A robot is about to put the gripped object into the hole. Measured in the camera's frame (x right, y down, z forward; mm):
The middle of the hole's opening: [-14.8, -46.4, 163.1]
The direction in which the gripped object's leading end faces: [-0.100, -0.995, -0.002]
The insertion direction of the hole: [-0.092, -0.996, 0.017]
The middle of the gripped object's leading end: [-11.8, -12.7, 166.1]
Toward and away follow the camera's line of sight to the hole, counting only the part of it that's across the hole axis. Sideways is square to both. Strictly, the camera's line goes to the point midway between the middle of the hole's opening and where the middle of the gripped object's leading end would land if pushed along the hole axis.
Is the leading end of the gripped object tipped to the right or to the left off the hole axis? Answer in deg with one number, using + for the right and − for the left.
-1
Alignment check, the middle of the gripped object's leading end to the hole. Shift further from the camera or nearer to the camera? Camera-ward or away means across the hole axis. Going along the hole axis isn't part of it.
Nearer
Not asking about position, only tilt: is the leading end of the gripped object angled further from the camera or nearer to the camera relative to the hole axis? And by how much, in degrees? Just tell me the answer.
Nearer, 1°
